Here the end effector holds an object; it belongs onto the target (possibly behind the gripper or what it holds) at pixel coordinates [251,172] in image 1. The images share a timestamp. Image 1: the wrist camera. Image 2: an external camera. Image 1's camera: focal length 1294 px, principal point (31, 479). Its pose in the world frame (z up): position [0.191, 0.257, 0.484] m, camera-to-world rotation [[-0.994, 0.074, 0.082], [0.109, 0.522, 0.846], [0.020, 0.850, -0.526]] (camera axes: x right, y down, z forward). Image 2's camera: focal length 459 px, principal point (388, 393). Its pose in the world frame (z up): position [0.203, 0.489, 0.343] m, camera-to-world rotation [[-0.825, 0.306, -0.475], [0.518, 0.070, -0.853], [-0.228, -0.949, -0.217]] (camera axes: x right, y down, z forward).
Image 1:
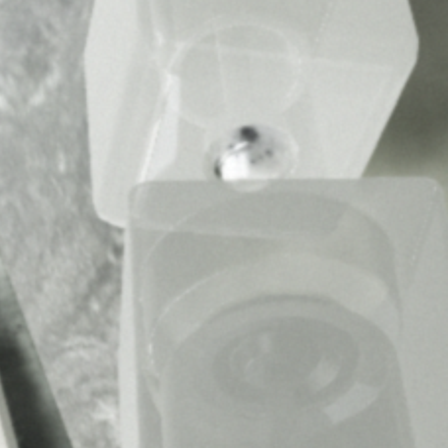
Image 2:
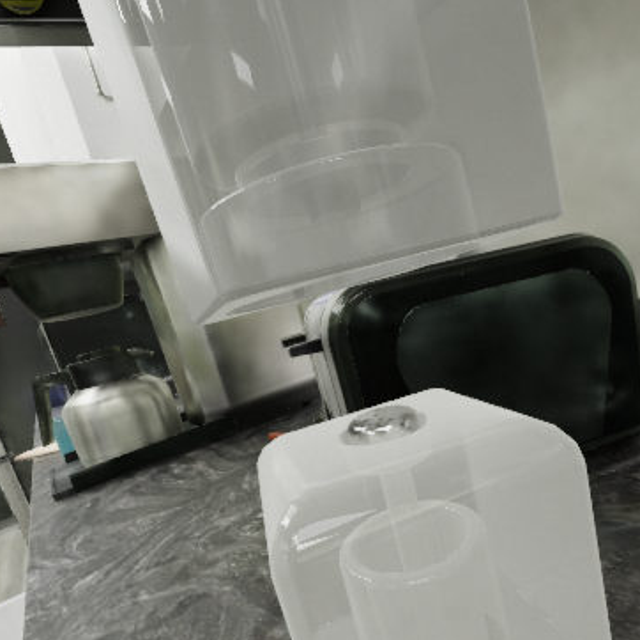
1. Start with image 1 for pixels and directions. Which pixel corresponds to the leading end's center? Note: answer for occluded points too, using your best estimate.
(265, 282)
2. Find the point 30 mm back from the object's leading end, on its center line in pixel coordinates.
(284, 432)
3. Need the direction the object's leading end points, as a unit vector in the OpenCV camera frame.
[0.01, -0.84, 0.55]
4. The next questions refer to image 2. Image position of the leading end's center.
(354, 280)
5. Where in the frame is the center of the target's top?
(379, 411)
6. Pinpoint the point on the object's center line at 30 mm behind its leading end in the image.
(297, 74)
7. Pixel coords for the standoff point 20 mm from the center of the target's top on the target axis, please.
(351, 296)
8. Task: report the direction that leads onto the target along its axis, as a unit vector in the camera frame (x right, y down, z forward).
[0.23, 0.95, 0.22]
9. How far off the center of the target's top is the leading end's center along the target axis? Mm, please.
22.3 mm
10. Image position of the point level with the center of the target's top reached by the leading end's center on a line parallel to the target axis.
(386, 412)
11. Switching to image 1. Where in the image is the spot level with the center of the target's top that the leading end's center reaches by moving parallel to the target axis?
(250, 182)
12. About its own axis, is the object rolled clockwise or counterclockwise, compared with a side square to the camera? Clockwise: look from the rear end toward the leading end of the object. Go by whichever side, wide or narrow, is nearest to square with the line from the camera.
clockwise
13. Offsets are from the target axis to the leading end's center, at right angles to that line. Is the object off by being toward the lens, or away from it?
Away from the lens, 2.3 mm.
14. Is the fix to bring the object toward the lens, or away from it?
Toward the lens, 2.3 mm.
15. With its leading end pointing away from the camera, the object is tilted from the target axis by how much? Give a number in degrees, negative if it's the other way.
1.7
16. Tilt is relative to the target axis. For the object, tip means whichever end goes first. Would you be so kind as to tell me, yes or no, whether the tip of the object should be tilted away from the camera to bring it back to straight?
No
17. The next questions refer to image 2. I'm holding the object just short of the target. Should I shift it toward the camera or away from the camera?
I should shift it away from the camera.
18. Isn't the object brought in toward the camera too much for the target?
Yes
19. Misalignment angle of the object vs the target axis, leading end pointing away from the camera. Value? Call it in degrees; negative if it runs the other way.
-0.7
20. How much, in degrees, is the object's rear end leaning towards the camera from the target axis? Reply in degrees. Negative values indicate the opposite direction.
-0.7
